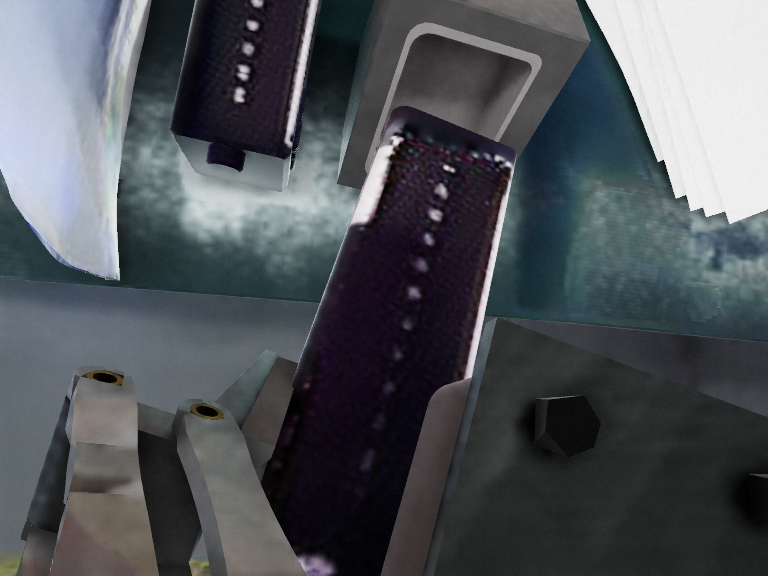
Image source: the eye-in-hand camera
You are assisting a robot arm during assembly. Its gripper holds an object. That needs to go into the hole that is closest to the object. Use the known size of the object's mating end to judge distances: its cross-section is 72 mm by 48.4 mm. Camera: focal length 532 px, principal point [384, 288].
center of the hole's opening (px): [443, 123]
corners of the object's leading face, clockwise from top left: [398, 97], [519, 147], [449, 239], [357, 204]
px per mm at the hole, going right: 2.3
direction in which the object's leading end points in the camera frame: [0.26, -0.85, 0.45]
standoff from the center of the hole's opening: 28 mm
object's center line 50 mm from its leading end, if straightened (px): [429, 274]
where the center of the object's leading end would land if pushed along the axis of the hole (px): [427, 136]

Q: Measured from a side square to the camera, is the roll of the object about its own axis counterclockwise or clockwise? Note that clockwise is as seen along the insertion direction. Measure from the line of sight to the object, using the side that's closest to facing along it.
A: clockwise

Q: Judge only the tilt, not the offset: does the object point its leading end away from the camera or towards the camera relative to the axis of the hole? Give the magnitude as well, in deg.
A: towards, 7°

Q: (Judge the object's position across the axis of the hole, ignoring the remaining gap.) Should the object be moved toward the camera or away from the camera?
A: toward the camera

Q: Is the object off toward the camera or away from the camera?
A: away from the camera

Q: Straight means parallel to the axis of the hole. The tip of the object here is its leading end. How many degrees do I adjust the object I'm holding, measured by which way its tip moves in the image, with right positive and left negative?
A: -14°

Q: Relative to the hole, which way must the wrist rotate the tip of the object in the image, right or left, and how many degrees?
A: Left, 14 degrees
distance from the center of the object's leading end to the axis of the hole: 10 mm
